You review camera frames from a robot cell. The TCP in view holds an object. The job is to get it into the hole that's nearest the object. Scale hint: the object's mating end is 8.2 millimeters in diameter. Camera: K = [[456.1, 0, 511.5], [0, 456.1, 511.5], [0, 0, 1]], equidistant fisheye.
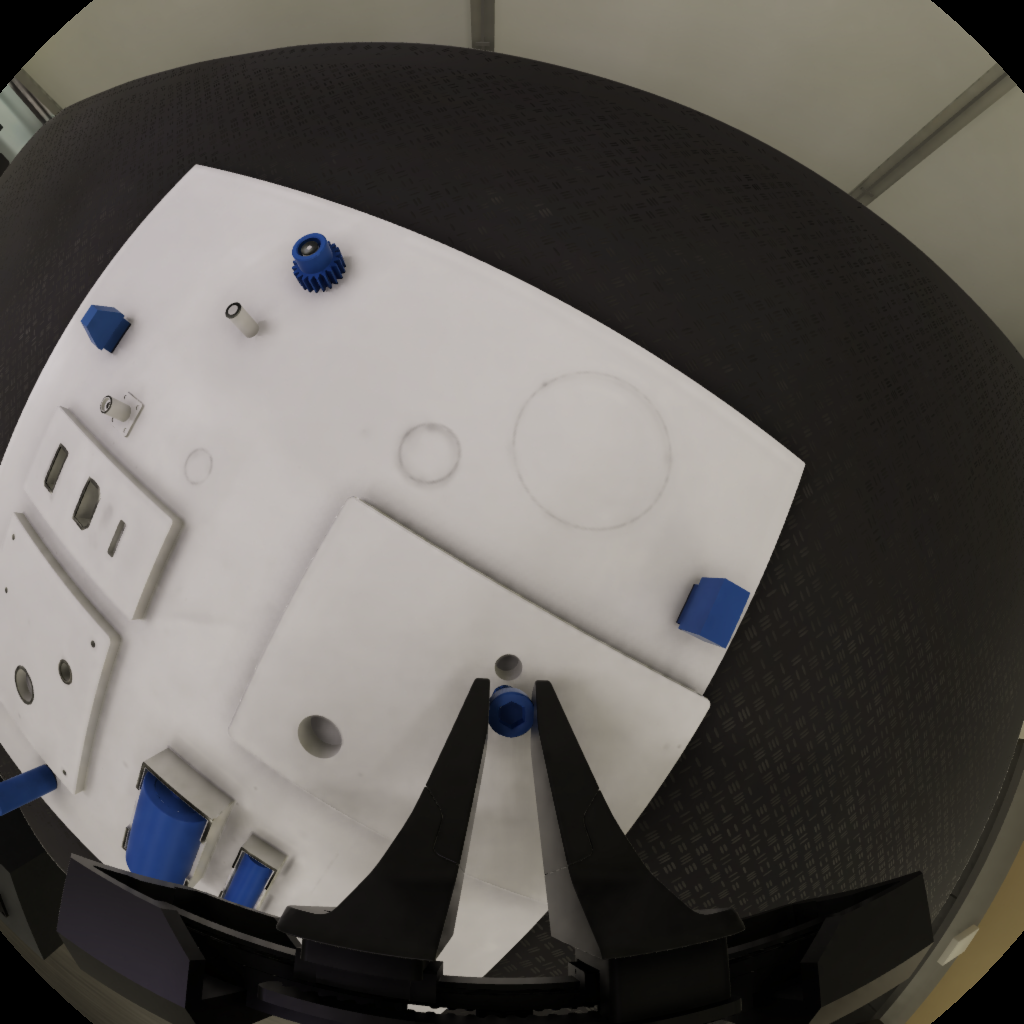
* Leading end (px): (504, 697)
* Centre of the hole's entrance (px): (508, 667)
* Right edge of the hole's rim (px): (521, 664)
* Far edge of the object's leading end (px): (507, 709)
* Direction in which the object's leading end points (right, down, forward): [-0.08, 0.23, 0.97]
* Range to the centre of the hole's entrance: 15.4 cm

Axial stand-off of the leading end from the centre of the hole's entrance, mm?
Can't tell exactly when looking along the axis: probably 0 to 10 mm. A look from the side would help.
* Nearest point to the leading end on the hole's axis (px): (509, 671)
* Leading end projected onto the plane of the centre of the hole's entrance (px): (503, 692)

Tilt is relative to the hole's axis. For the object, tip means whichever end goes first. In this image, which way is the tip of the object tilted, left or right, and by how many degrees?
Left, 2.4 degrees

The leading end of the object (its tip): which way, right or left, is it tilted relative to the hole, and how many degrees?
Left, 2.4°

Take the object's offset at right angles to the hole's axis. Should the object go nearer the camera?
Yes

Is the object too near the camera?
No

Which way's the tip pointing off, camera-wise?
Away from the camera.
